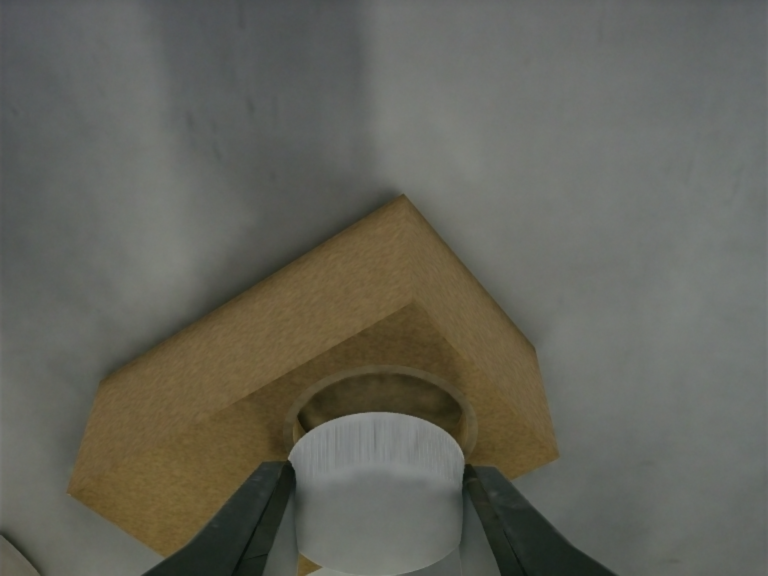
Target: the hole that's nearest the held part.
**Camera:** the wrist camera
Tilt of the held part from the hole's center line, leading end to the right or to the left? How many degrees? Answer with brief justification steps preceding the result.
Leading end at (375, 468)
10 mm back along its center line: (377, 523)
If it were straight, that would be at (377, 520)
The difference has a component of 0.2 px to the right
At about 6.65 px/mm, that's 0.2 / 6.65 = 0.0 mm
Its tail end leans asin(0.0 / 10) = 0° that way
Answer: 0°
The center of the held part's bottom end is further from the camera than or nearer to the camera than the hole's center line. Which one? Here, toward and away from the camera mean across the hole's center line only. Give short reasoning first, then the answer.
Leading end at (375, 468), hole at (380, 435)
Gap along the axis ≈ 7.6 mm
Pushed straight in, it lands at (374, 432)
Its miss has a component of 3.0 px nearer to the camera
Scale that way ≈ 4.11 px/mm
Offset = 3.0 / 4.11 = 0.7 mm
Answer: Nearer
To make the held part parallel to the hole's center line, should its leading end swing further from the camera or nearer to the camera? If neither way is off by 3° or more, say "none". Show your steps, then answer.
If it were straight, the held part would be seen about 50° from end-on
It's seen about 54° from end-on
Its tail end leans 54 - 50 = 4° further from the camera, so its leading end points nearer to the camera
Answer: Further
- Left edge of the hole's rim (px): (293, 438)
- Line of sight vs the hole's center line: 48°
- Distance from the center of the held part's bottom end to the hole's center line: 1.2 mm
